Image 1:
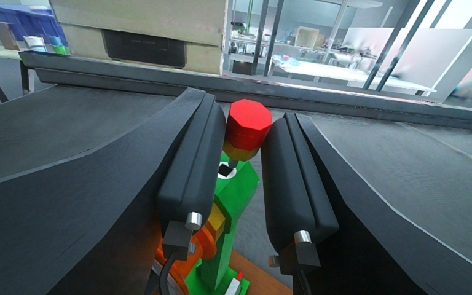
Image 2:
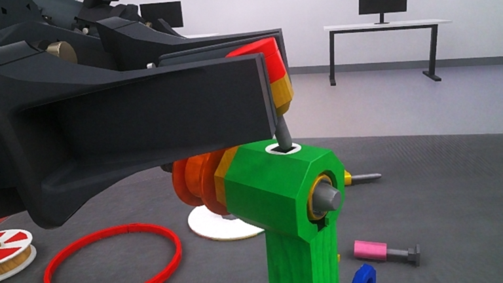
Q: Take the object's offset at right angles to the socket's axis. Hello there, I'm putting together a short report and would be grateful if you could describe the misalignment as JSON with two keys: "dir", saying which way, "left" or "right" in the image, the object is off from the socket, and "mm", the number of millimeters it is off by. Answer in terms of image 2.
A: {"dir": "right", "mm": 1.5}
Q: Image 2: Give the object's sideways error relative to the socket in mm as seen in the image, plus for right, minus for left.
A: +1.5 mm
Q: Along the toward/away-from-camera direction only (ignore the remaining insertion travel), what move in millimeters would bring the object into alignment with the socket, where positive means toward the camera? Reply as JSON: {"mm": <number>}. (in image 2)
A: {"mm": -4.1}
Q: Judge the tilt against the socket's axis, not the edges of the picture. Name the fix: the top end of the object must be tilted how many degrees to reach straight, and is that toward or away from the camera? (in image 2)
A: 3.3 degrees away from the camera
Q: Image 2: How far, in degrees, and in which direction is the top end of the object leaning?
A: 16.7° to the left
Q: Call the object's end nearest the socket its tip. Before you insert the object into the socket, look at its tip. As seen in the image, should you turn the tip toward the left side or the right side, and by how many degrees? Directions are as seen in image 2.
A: The left side, 16.7 degrees
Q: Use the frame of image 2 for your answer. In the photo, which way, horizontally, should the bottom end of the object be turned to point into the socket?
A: Left
